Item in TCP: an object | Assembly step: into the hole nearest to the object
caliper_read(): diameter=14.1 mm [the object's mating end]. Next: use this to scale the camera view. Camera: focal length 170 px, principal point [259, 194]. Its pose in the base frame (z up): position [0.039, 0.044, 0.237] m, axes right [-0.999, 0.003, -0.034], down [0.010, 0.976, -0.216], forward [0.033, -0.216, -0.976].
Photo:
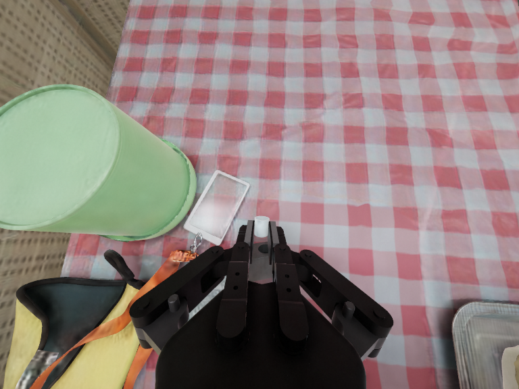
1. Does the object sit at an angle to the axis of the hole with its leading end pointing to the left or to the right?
left

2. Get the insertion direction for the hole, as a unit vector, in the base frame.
[-0.03, 0.86, -0.51]

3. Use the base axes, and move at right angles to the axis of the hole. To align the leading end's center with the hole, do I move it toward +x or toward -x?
-x

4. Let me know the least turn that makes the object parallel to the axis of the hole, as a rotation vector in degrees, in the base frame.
[-8, 3, 5]

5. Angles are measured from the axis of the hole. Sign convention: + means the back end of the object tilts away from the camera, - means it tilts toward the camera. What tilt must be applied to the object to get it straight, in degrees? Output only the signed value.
-8

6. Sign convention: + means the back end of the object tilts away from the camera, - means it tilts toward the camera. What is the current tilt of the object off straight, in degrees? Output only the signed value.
+8
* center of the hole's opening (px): [265, 248]
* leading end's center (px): [261, 234]
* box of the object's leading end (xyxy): [254, 232, 268, 237]
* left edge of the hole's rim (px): [258, 248]
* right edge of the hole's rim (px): [272, 248]
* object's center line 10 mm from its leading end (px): [261, 225]
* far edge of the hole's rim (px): [265, 244]
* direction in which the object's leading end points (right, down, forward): [-0.05, 0.98, 0.19]
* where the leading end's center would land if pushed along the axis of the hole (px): [261, 250]
